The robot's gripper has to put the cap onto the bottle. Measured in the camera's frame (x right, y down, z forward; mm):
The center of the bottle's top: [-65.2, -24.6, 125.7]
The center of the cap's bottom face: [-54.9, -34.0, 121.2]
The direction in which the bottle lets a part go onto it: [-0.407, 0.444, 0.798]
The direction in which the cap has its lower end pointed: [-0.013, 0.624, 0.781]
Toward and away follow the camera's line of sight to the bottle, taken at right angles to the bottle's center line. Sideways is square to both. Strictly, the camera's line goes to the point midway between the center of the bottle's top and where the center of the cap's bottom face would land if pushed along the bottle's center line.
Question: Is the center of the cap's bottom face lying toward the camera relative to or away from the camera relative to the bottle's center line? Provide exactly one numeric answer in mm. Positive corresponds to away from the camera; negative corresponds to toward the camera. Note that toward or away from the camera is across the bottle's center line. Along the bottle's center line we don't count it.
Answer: 5
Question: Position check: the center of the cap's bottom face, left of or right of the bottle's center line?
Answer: Right
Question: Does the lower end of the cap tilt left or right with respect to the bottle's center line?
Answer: Right
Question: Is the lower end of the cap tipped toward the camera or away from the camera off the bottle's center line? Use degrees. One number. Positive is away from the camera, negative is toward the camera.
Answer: -15
